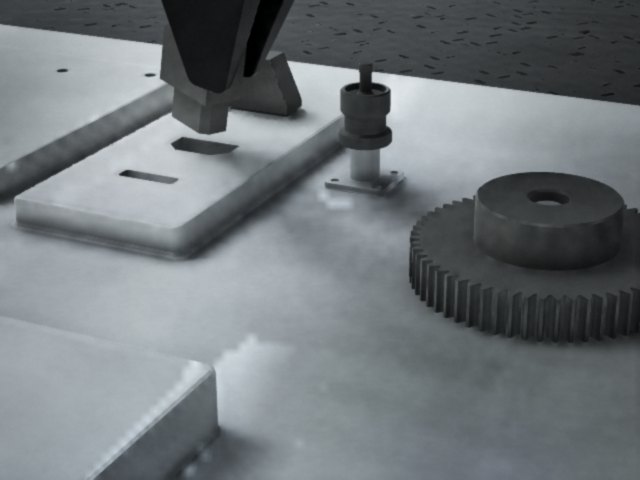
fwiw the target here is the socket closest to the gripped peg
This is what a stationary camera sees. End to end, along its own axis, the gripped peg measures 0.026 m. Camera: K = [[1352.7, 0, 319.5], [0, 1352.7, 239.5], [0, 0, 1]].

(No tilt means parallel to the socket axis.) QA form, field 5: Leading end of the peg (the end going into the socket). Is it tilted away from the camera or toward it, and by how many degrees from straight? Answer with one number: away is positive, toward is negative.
6°
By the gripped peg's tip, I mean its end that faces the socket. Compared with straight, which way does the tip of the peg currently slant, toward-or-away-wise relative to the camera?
Away from the camera
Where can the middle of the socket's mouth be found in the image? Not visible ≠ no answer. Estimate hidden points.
[202, 146]
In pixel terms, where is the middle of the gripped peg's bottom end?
[196, 122]
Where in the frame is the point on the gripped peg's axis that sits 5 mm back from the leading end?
[198, 105]
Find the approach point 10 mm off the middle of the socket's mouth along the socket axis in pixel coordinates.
[200, 112]
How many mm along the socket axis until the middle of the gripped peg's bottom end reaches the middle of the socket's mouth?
6.8 mm
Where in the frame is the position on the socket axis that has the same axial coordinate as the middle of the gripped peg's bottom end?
[201, 123]
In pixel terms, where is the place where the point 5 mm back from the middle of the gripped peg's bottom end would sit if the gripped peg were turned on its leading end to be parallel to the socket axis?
[195, 105]
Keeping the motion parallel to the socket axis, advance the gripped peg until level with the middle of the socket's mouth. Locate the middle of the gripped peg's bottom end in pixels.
[197, 145]
